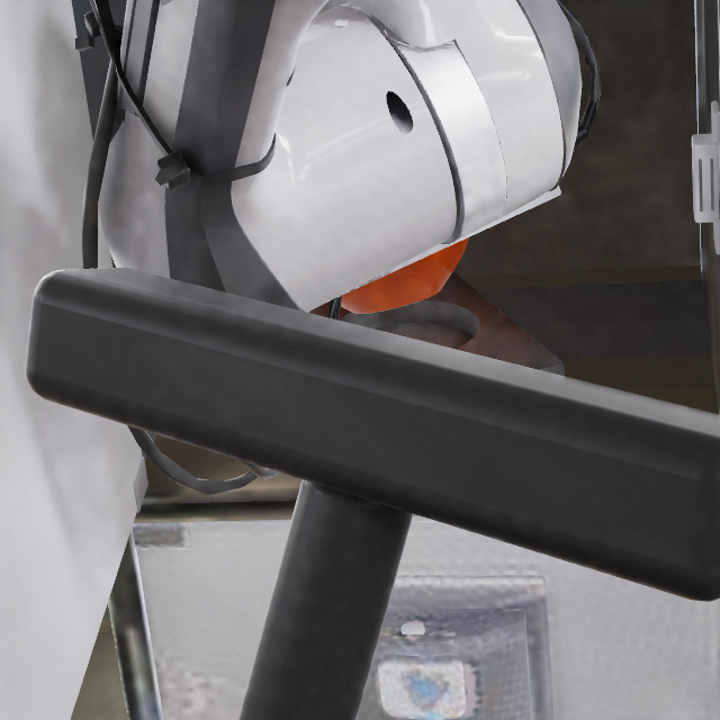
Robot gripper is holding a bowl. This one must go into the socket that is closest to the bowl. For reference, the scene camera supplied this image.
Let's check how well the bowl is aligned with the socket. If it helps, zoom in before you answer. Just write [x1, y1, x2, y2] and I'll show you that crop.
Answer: [280, 180, 570, 470]
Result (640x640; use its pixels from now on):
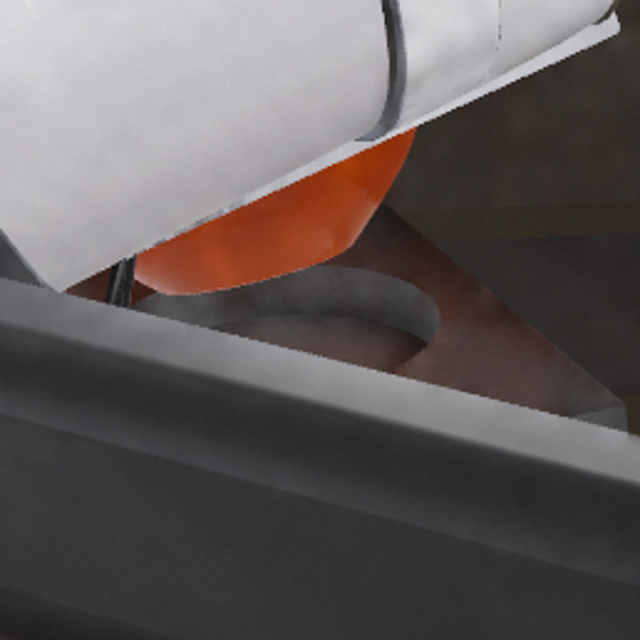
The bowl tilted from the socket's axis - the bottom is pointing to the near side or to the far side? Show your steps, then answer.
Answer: If it were straight, the bowl would be seen about 68° from end-on
It's seen about 82° from end-on
Its top leans 82 - 68 = 14° to the far side, so its bottom points to the near side
=> Near side
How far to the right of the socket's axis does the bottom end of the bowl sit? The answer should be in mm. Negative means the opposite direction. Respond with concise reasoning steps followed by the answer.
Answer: Bottom at (256, 267), socket at (270, 329)
Gap along the axis ≈ 11.7 mm
Pushed straight in, it lands at (260, 313)
Its miss has a component of 8.2 px left
Scale that way ≈ 4.23 px/mm
Offset = 8.2 / 4.23 = 1.9 mm
=> -1.9
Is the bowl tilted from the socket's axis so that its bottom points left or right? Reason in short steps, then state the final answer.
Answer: Bottom at (256, 267)
10 mm back along its center line: (246, 226)
If it were straight, that would be at (252, 228)
The difference has a component of 6.5 px left
At about 4.24 px/mm, that's 6.5 / 4.24 = 1.5 mm
Its top leans asin(1.5 / 10) = 9° that way, so its bottom points right
=> Right
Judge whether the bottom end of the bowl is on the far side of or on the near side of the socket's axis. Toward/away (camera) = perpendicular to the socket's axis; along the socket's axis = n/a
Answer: Far side
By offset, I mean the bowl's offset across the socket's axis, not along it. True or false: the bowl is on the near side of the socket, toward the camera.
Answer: False
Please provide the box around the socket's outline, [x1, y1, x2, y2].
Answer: [101, 264, 439, 399]
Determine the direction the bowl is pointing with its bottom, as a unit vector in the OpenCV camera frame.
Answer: [0.25, 0.95, 0.17]
